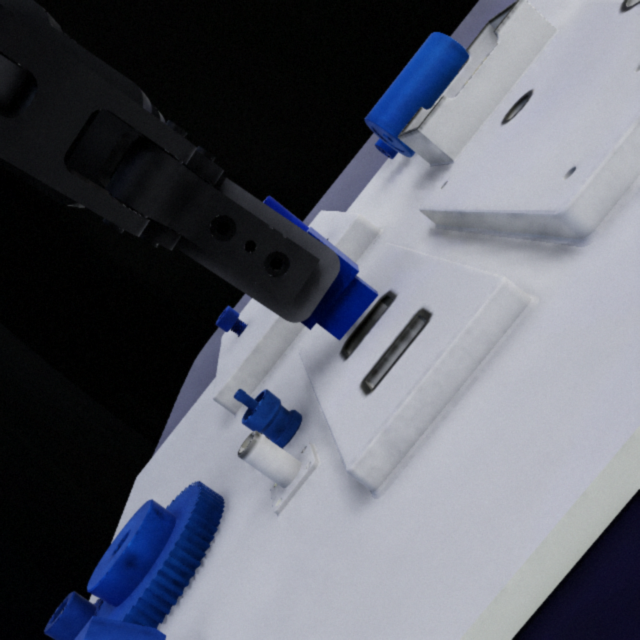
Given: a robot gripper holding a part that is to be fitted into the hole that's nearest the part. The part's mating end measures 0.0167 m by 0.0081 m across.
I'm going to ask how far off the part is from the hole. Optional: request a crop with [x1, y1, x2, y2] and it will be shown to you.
[310, 250, 440, 380]
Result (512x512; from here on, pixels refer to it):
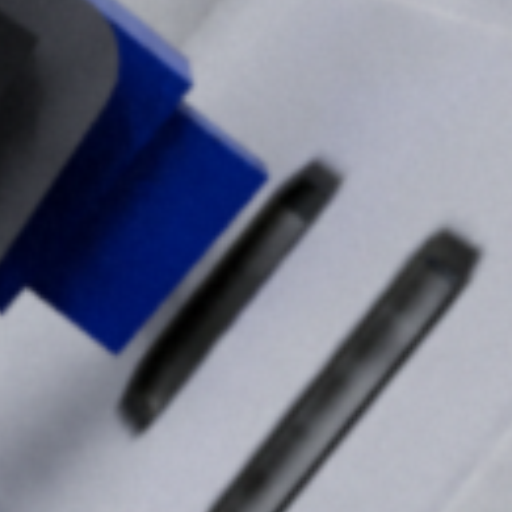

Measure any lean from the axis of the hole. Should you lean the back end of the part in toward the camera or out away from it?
toward

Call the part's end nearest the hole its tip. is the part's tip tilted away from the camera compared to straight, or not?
no

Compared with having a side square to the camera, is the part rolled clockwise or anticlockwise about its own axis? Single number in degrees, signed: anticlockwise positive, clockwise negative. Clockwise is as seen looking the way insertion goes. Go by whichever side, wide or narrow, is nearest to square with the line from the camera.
-8.9

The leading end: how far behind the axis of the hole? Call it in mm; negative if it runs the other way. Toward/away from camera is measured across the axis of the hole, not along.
-0.7

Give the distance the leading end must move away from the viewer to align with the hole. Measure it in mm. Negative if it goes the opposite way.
0.7

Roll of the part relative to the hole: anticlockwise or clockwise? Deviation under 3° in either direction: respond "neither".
Clockwise

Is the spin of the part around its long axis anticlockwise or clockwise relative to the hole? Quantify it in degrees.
Clockwise, 8.1°

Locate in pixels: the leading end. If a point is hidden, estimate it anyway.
(191, 257)

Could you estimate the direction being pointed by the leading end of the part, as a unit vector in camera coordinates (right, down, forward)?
[0.78, 0.62, 0.11]

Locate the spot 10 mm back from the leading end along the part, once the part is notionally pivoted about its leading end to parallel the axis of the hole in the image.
(83, 171)

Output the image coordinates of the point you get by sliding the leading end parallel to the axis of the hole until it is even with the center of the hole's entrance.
(231, 288)
